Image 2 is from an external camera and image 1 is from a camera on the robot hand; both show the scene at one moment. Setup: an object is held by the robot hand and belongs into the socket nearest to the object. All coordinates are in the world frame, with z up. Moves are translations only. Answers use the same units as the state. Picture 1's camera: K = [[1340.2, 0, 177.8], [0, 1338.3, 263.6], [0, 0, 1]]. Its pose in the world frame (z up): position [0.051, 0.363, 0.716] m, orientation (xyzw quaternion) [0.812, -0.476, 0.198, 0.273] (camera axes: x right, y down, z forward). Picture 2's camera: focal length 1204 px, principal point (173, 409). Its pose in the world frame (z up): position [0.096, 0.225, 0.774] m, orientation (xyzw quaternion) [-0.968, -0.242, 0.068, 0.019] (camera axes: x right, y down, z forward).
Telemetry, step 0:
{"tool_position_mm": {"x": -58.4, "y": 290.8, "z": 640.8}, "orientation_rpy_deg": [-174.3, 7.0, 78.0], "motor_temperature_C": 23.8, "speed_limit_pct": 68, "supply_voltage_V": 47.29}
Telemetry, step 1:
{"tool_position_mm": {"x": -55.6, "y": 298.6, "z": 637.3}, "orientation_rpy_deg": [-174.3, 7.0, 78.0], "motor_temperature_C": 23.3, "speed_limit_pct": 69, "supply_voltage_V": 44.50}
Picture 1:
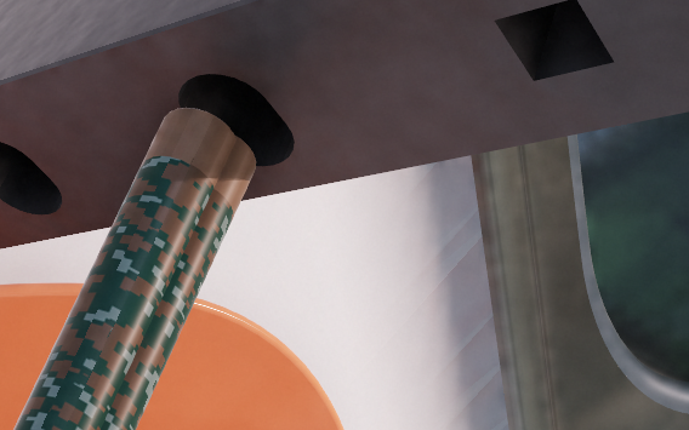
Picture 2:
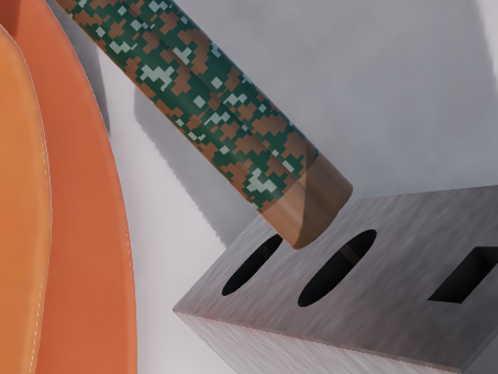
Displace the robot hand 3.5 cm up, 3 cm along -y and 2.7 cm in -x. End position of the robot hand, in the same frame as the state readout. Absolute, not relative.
{"x": -82.6, "y": 268.6, "z": 672.3}
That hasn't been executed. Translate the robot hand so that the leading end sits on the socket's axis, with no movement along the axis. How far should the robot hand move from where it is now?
{"x": -1.6, "y": -3.4, "z": -1.3}
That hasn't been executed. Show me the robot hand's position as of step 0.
{"x": -58.4, "y": 290.8, "z": 640.8}
